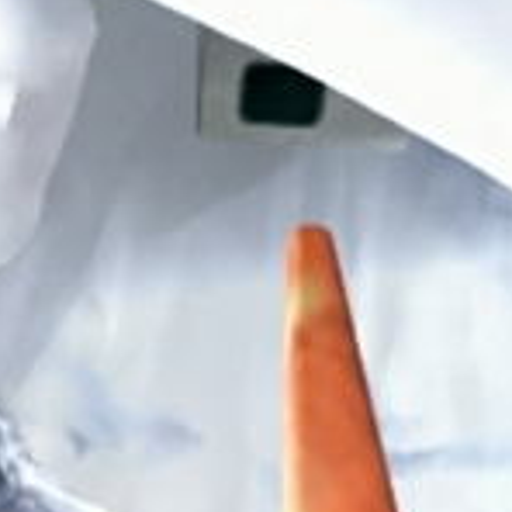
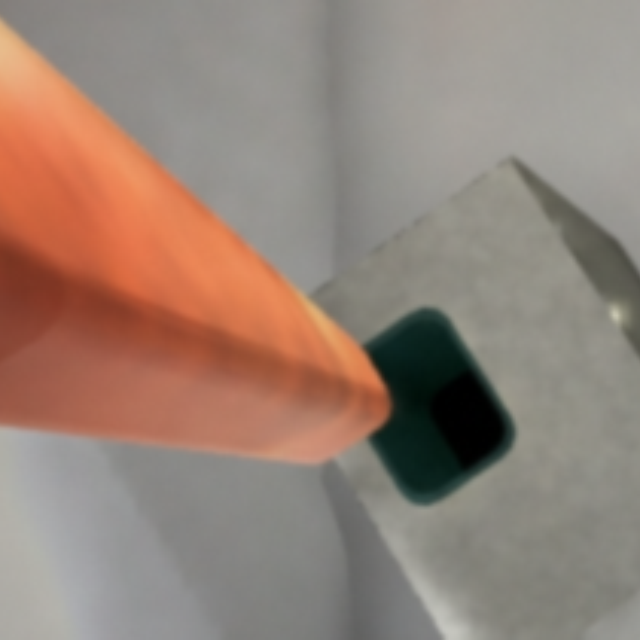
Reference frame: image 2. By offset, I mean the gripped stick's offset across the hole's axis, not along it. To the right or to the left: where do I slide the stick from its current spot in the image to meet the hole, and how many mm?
To the left, 2.5 mm
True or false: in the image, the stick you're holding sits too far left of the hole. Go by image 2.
False
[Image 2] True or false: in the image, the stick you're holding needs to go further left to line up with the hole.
True
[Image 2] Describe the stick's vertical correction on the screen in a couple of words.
Move it up
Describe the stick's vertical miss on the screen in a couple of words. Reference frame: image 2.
Too far down
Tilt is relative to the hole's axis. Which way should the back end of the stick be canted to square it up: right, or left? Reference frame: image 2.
It should be canted left.
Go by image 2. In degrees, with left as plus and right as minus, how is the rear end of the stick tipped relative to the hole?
-6°
